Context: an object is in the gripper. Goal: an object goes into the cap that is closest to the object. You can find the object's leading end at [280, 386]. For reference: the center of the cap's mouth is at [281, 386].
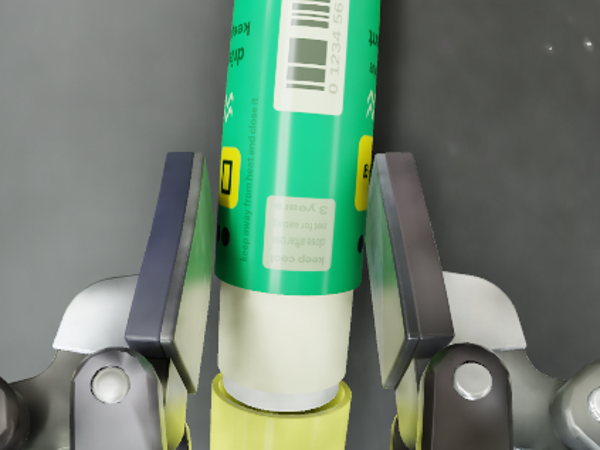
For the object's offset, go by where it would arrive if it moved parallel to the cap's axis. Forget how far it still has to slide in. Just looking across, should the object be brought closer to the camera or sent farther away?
farther away
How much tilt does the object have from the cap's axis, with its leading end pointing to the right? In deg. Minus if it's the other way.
1
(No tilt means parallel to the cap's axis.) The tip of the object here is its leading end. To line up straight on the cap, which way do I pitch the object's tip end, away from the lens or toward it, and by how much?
Toward the lens, 2°
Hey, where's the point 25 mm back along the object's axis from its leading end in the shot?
[287, 275]
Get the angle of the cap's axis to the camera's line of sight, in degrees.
66°
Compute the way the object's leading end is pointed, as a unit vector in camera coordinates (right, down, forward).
[-0.07, 1.00, 0.00]
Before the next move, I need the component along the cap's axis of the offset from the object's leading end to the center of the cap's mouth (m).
0.001 m
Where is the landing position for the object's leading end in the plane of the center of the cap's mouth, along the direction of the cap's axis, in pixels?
[280, 391]
